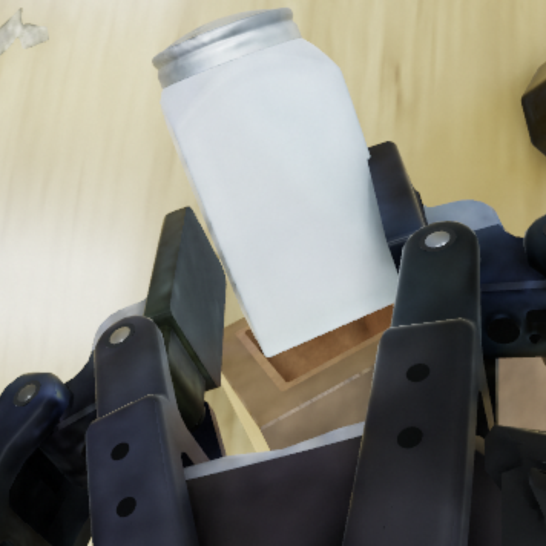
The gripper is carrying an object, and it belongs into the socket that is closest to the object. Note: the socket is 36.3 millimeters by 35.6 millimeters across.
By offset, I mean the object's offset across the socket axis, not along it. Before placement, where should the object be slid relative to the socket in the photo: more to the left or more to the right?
It should be slid more to the left.

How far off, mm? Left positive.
-2 mm

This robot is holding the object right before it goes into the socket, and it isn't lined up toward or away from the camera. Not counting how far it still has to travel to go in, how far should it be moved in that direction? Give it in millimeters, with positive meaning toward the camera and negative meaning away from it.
-24 mm

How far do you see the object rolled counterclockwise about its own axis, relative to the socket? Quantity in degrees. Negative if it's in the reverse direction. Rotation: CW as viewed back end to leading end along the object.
-7

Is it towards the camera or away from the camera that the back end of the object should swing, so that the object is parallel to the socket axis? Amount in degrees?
Towards, 7 degrees

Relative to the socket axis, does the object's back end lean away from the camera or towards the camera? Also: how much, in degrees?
Away, 7 degrees

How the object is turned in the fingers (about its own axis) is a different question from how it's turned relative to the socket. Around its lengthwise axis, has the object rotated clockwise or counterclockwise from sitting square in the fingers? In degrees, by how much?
Counterclockwise, 18 degrees
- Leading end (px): (322, 304)
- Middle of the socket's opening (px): (321, 324)
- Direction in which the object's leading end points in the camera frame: [0.33, 0.87, 0.36]
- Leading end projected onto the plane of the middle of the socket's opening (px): (344, 366)
